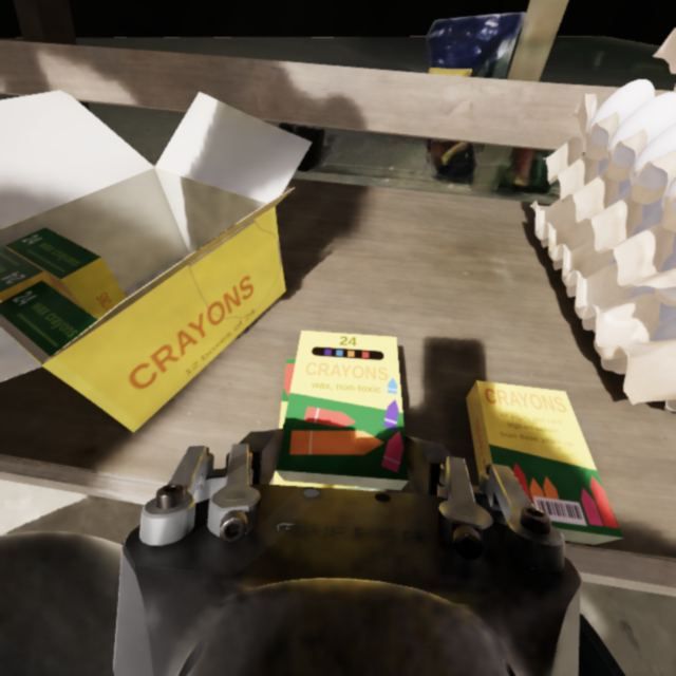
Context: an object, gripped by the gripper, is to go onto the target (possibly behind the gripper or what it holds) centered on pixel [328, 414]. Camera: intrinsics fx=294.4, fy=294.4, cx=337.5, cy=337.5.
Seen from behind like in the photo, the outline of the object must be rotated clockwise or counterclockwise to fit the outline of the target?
counterclockwise
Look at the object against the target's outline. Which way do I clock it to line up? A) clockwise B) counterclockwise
B
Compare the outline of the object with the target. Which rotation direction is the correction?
Counterclockwise
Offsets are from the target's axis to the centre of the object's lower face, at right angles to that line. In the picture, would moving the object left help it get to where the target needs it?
Yes
